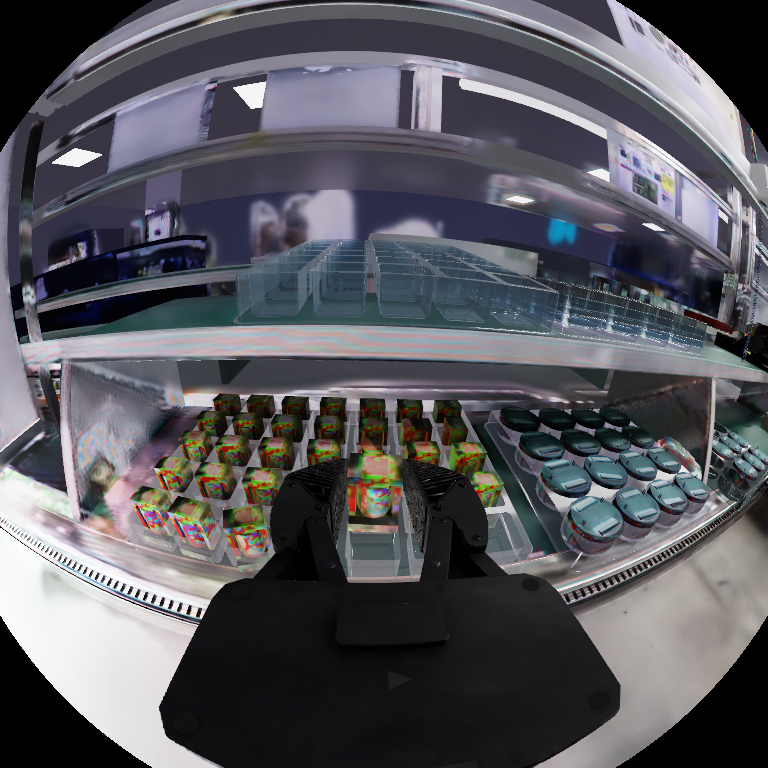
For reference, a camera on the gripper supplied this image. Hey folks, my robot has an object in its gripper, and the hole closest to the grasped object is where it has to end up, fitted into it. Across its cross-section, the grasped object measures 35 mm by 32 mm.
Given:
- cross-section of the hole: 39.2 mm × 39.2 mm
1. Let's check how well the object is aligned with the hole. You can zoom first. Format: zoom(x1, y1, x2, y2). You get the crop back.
zoom(320, 420, 490, 590)
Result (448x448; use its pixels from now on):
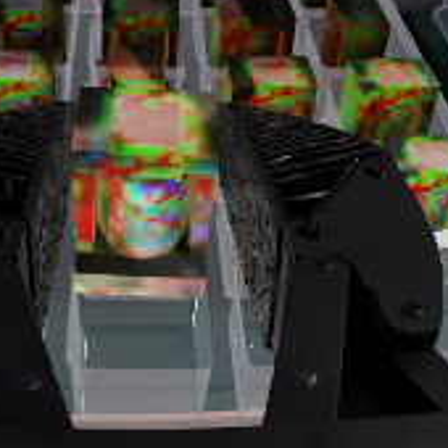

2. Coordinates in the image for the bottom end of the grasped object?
(140, 250)

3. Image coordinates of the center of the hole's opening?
(140, 311)

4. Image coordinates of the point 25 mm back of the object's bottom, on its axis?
(143, 194)

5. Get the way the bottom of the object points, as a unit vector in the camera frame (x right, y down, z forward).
[-0.05, 0.85, 0.52]

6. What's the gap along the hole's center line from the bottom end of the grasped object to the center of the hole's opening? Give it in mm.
25 mm

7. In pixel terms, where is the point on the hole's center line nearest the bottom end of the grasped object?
(142, 256)

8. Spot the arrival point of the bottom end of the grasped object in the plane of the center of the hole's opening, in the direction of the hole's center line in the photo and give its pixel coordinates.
(138, 306)

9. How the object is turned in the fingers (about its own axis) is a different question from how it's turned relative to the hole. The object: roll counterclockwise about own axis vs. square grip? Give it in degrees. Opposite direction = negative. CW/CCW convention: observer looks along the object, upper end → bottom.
-2

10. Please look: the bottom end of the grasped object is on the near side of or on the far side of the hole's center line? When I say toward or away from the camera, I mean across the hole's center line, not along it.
Far side

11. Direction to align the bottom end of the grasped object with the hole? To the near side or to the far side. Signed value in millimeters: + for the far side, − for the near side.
-2

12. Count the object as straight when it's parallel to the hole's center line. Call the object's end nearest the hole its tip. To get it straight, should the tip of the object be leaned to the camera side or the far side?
Lean it 8° to the camera side.

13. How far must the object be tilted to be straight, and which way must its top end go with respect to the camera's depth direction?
8 degrees, top end away from the camera
